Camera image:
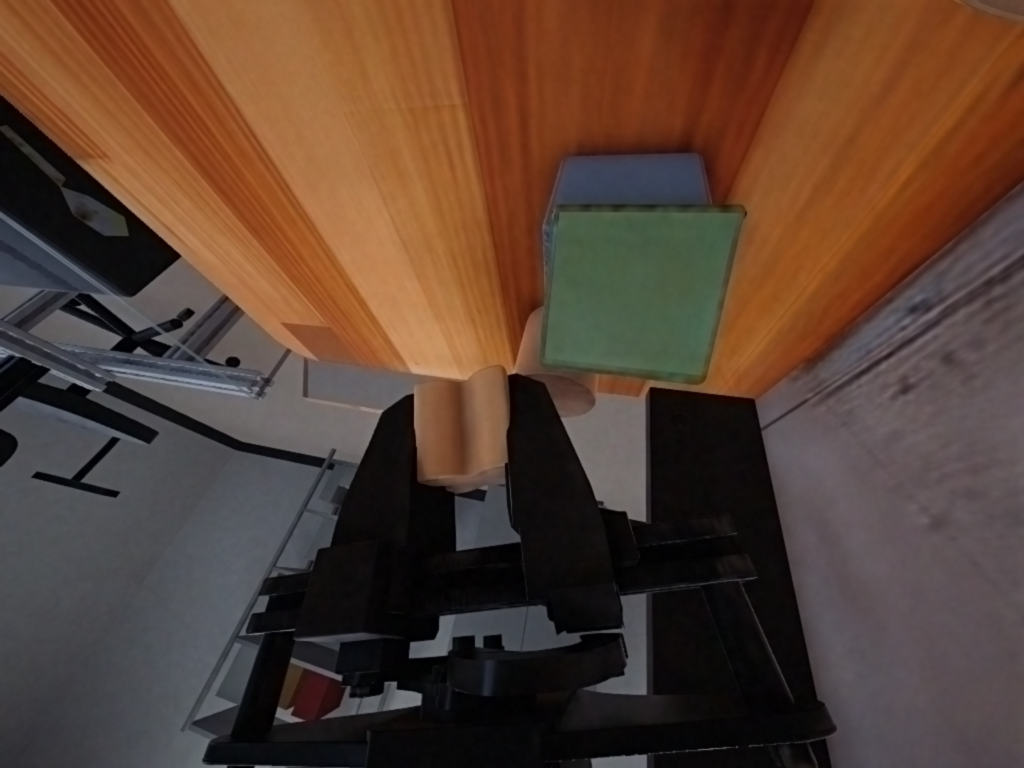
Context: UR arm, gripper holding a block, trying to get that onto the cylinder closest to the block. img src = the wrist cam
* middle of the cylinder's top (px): [551, 398]
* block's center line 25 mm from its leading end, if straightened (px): [444, 477]
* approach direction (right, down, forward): [0.21, -0.83, 0.51]
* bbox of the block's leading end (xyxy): [411, 362, 522, 414]
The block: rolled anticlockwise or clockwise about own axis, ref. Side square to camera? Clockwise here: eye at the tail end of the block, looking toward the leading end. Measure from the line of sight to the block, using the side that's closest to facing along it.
anticlockwise
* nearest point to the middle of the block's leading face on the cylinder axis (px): [546, 427]
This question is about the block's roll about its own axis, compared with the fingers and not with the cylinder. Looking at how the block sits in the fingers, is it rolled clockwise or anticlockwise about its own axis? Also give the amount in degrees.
0 degrees
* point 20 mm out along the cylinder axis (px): [541, 454]
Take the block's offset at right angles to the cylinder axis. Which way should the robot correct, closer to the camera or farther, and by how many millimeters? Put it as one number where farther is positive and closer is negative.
+11.1 mm
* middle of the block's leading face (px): [472, 392]
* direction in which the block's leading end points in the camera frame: [-0.12, -0.88, 0.45]
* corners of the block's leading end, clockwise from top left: [411, 383], [502, 362], [522, 399], [449, 414]
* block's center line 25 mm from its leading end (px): [479, 480]
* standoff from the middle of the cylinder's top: 10.7 mm
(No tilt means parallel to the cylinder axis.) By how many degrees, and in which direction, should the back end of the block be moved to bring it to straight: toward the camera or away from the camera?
2°, toward the camera
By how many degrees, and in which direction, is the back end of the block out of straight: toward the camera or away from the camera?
2°, away from the camera
